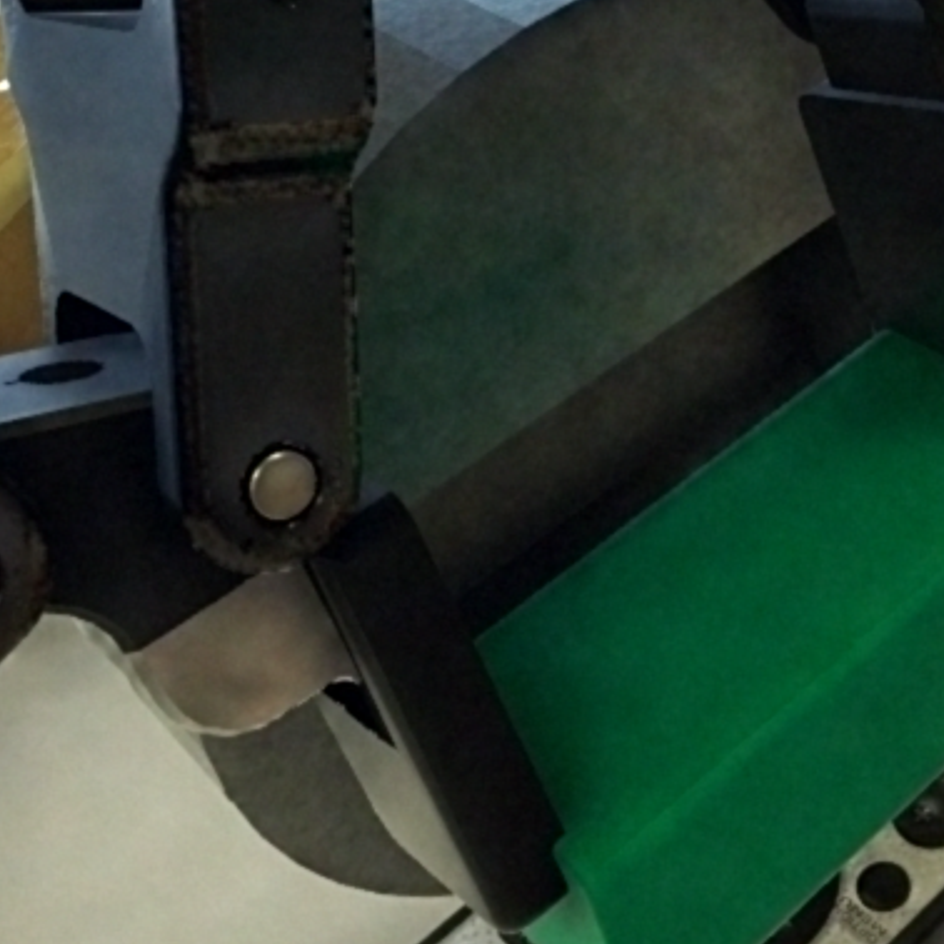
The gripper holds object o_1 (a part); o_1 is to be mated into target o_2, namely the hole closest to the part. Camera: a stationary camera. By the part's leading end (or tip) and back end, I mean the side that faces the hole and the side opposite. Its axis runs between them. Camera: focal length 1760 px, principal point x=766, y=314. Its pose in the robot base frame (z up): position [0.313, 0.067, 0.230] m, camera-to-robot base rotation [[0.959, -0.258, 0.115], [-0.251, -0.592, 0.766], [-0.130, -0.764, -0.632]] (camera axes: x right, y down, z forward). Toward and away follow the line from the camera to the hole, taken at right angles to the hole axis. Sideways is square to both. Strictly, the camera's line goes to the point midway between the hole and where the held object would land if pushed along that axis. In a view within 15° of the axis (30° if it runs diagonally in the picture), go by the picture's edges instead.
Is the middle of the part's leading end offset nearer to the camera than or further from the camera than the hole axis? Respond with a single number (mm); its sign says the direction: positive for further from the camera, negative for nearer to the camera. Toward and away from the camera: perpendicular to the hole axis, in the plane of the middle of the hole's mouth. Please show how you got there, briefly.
Leading end at x=682, y=582, hole at x=660, y=457
Gap along the axis ≈ 18.4 mm
Pushed straight in, it lands at x=562, y=493
Its miss has a component of 59.6 px nearer to the camera
Scale that way ≈ 6.16 px/mm
Offset = 59.6 / 6.16 = 9.7 mm
Answer: -9.7
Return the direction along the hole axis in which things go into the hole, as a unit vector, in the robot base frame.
[-0.49, 0.87, 0.00]
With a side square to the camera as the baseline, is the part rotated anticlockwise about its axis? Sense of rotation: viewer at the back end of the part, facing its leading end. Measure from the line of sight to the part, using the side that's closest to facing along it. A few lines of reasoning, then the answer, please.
Across its leading end, its midline runs from x=423, y=788 to x=900, y=409
Square to the camera, that would run from x=489, y=853 to x=866, y=325
So it's rolled about 26° clockwise
Answer: no
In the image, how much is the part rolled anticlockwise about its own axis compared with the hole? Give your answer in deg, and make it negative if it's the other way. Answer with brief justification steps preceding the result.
Across its leading end, its midline runs from x=423, y=788 to x=900, y=409
Matched to the hole, that would run from x=423, y=786 to x=900, y=411
So it's rolled about 1° anticlockwise
Answer: 1
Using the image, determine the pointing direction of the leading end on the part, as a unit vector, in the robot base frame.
[-0.49, 0.87, -0.01]
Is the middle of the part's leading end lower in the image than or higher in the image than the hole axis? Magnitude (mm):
8.8 mm lower
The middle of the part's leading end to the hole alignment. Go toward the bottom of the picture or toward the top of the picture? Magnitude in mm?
8.8 mm up
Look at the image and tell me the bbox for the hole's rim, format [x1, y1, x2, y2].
[372, 197, 880, 734]
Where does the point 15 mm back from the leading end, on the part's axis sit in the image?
x=793, y=662
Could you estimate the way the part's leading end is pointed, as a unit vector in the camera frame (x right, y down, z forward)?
[-0.69, -0.38, 0.62]
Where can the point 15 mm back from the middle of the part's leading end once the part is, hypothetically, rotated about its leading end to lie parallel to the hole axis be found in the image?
x=794, y=664
